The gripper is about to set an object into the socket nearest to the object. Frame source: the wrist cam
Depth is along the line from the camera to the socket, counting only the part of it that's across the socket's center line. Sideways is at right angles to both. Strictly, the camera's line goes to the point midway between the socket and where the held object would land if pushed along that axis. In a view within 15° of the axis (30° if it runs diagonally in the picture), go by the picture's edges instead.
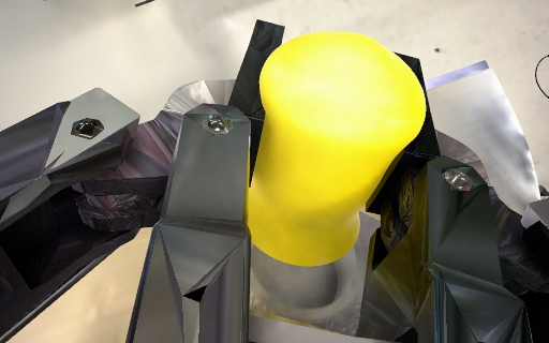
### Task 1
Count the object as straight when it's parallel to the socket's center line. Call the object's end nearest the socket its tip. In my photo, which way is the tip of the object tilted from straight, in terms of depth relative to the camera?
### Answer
Toward the camera
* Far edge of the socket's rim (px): (322, 210)
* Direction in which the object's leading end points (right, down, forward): [-0.18, 0.67, 0.72]
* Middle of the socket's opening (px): (303, 252)
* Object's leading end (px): (298, 210)
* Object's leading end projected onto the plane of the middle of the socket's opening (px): (284, 245)
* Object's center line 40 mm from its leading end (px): (343, 87)
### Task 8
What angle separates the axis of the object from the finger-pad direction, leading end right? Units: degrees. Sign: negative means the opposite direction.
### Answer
1
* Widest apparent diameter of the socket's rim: 111 px
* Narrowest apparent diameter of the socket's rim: 100 px
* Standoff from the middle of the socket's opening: 23.8 mm
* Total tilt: 9°
